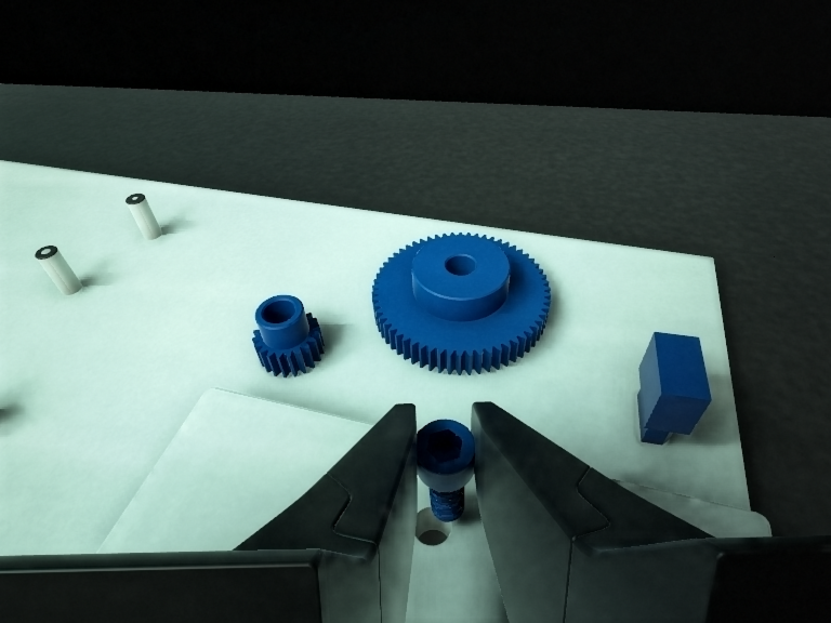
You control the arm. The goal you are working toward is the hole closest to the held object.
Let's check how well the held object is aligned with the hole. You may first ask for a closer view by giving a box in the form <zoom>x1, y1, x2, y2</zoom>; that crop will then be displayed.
<zoom>370, 380, 540, 550</zoom>
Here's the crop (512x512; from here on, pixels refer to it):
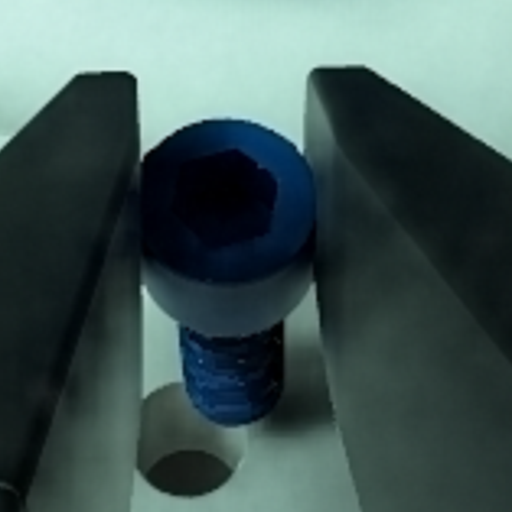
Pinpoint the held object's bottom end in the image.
(233, 376)
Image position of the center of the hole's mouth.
(187, 436)
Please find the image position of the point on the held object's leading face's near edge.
(235, 427)
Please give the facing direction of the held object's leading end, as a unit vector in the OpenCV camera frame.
[0.07, 0.69, 0.72]
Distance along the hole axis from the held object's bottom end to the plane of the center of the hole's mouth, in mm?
4.1 mm
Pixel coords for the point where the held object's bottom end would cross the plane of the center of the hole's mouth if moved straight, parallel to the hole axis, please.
(233, 398)
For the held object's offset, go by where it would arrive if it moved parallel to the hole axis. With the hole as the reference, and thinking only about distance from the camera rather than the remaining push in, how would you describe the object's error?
Further from the camera than the target
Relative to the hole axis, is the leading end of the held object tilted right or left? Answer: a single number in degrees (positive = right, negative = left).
1
